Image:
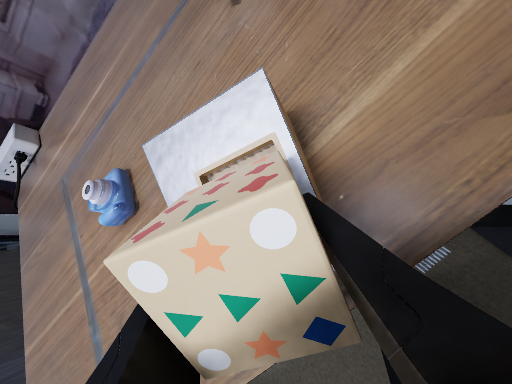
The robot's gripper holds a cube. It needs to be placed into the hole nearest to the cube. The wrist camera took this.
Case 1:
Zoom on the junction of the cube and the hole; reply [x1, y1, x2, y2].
[80, 94, 370, 384]
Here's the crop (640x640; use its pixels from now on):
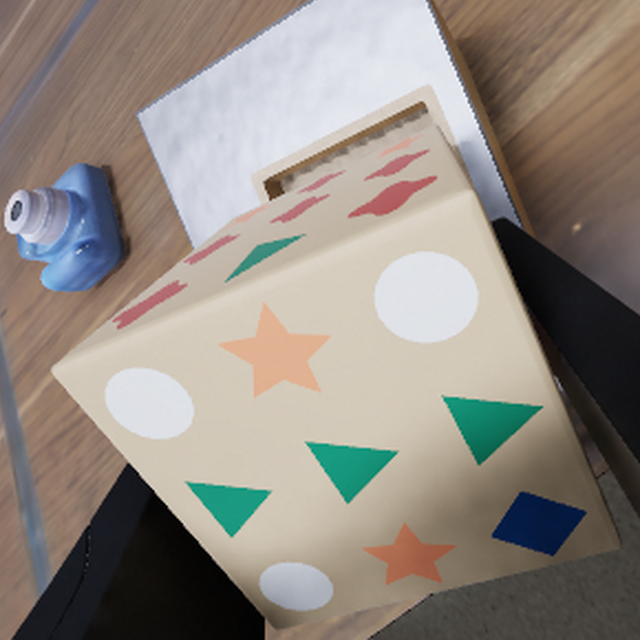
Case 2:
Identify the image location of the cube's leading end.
(379, 269)
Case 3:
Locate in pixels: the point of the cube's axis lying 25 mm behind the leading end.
(371, 324)
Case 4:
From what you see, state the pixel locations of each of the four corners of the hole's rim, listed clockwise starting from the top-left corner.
(261, 181), (424, 99), (504, 290), (331, 346)
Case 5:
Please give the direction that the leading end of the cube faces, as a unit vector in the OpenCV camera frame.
[0.05, -0.33, 0.94]
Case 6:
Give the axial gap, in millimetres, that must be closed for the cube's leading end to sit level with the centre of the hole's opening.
17.4 mm
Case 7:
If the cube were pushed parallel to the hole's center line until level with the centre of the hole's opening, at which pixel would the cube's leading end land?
(397, 254)
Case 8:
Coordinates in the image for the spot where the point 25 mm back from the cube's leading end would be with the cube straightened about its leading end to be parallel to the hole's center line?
(342, 300)
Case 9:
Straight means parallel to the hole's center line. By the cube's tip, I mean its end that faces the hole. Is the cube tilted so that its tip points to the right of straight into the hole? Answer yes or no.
no
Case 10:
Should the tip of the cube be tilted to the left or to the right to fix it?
The tip should be tilted to the right.
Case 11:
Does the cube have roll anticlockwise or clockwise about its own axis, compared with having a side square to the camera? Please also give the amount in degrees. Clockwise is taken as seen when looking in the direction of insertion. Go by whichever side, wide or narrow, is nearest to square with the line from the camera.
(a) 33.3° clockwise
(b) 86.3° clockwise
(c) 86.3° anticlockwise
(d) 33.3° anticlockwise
d
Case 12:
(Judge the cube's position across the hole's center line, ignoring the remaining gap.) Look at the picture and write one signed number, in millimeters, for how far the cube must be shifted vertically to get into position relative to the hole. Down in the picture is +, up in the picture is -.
-6.6 mm
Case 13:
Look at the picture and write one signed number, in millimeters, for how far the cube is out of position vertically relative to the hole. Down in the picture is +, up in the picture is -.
+6.6 mm
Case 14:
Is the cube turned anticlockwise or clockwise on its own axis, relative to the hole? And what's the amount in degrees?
Clockwise, 0.6°
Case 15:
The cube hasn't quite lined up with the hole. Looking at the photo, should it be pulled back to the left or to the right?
It should be pulled back to the left.
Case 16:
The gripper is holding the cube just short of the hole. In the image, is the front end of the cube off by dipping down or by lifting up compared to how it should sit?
up
